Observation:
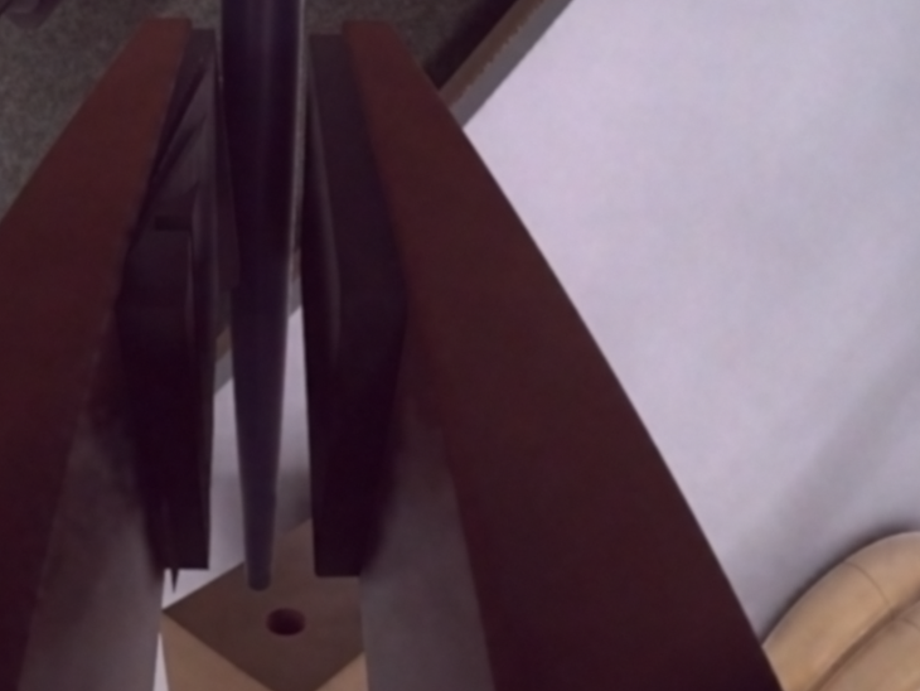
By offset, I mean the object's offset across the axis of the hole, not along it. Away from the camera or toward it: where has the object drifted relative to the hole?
Toward it

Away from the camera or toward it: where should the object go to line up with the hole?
Away from it

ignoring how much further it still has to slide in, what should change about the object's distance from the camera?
make it farther

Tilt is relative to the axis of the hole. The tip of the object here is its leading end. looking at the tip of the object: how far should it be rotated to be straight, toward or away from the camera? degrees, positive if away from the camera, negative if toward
-17.8°

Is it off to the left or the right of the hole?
left
